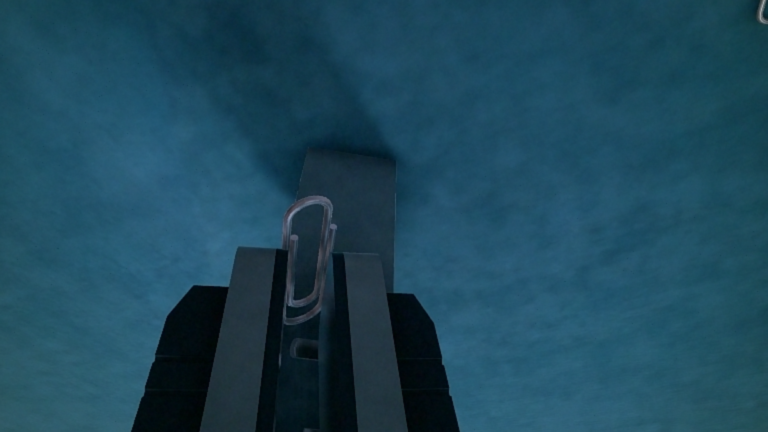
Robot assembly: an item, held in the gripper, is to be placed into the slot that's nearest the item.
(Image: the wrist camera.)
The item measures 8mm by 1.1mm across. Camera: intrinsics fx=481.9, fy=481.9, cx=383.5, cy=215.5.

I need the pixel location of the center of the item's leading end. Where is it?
[301, 321]
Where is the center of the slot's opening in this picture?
[323, 351]
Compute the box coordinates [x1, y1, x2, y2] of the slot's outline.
[293, 339, 352, 362]
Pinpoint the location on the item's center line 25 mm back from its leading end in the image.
[311, 214]
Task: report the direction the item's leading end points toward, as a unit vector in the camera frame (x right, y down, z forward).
[-0.17, 0.71, 0.68]
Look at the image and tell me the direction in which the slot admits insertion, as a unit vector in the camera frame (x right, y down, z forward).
[-0.17, 0.70, 0.69]
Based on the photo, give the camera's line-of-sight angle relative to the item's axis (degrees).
33°
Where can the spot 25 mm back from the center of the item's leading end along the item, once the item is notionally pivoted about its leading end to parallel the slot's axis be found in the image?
[311, 216]
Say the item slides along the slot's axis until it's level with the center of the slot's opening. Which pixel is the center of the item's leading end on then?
[298, 350]
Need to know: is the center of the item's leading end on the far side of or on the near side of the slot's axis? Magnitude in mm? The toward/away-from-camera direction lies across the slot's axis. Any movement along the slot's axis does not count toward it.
Near side, 0.3 mm
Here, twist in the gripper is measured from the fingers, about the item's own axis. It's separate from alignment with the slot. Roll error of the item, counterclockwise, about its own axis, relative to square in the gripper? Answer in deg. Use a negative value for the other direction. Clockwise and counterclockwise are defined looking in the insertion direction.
25
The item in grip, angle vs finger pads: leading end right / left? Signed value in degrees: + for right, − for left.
0
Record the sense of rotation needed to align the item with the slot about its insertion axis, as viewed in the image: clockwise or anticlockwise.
clockwise
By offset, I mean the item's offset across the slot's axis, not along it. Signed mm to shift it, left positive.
-4.5 mm
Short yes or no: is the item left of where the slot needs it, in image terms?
Yes
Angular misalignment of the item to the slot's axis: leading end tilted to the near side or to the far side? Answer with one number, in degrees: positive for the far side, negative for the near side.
-1
